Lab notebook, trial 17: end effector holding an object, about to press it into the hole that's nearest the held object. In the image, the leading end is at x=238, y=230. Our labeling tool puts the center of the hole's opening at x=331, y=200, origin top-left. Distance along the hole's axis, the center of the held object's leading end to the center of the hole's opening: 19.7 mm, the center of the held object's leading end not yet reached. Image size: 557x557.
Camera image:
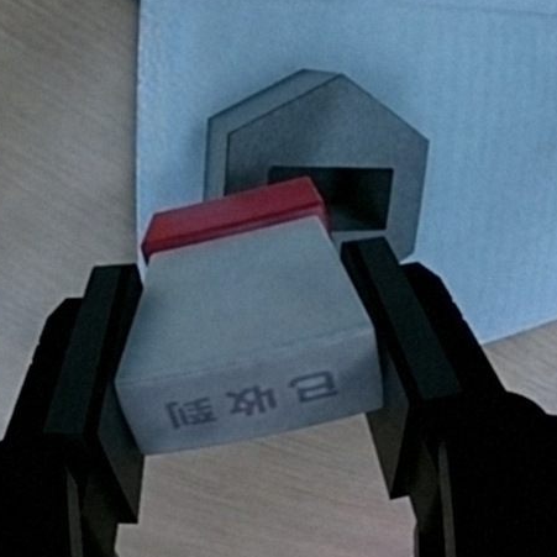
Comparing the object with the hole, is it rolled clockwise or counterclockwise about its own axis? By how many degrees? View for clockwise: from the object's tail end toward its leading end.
18° counterclockwise
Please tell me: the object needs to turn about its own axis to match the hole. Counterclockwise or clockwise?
Clockwise
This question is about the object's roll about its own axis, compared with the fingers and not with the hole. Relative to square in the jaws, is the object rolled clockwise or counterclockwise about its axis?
Counterclockwise
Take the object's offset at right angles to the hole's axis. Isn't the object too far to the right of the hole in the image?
No
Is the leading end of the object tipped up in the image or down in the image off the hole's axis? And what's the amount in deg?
1° up
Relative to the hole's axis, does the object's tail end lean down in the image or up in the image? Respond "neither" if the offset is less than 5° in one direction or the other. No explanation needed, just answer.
neither
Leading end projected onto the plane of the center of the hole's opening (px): x=223, y=207
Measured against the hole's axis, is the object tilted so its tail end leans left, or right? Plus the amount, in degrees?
11° left
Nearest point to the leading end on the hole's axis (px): x=359, y=220
